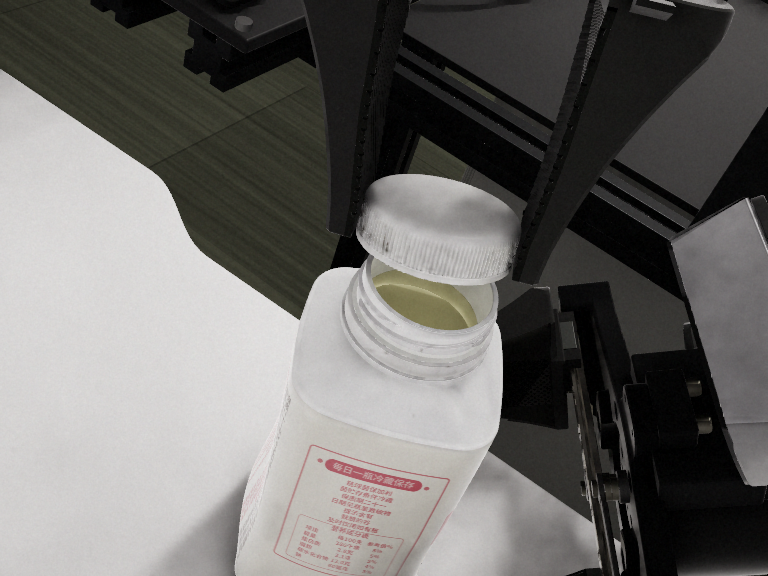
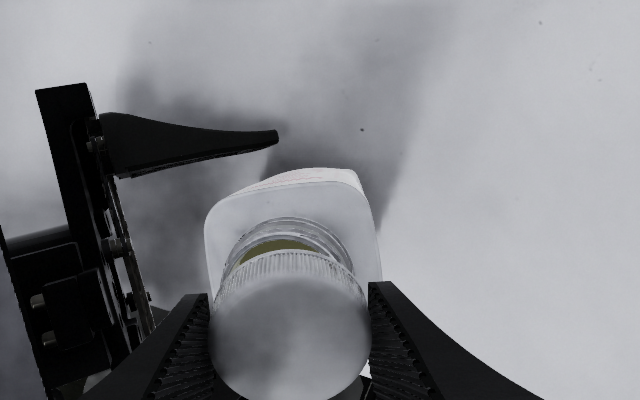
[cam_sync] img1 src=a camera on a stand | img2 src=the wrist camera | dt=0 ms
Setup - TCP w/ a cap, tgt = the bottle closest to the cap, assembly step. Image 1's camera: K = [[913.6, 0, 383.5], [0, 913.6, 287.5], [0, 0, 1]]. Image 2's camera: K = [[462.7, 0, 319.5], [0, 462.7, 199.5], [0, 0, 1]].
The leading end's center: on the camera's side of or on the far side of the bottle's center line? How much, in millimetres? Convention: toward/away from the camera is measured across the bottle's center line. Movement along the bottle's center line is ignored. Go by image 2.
Far side, 1.2 mm

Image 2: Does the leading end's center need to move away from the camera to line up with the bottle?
No

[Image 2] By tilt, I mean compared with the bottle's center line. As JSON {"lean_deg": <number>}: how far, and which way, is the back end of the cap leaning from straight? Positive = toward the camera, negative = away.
{"lean_deg": -12}

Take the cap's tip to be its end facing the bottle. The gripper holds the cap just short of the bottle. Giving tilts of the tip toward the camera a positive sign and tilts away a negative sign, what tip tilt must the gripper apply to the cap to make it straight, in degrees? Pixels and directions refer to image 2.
-12°

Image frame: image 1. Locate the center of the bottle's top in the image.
(433, 281)

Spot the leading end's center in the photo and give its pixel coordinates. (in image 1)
(434, 246)

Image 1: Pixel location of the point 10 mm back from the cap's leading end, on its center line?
(443, 209)

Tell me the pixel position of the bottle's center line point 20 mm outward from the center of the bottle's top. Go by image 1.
(458, 223)

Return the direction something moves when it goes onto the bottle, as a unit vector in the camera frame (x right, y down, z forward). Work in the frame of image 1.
[-0.26, 0.69, 0.67]

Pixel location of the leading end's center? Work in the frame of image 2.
(290, 317)

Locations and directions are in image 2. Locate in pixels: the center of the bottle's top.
(283, 297)

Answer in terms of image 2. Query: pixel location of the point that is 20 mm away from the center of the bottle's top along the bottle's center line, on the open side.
(271, 325)

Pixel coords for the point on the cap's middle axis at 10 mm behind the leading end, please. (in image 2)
(291, 343)

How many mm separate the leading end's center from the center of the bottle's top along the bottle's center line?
8.9 mm

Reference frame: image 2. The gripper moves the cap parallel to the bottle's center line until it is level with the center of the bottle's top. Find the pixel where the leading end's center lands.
(294, 306)

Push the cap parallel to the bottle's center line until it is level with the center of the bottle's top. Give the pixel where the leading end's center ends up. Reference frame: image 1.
(423, 271)

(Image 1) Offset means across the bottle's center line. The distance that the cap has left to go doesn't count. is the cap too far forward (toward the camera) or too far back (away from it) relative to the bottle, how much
too far back, 2.2 mm

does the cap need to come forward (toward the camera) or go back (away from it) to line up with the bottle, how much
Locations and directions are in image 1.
forward, 2.2 mm
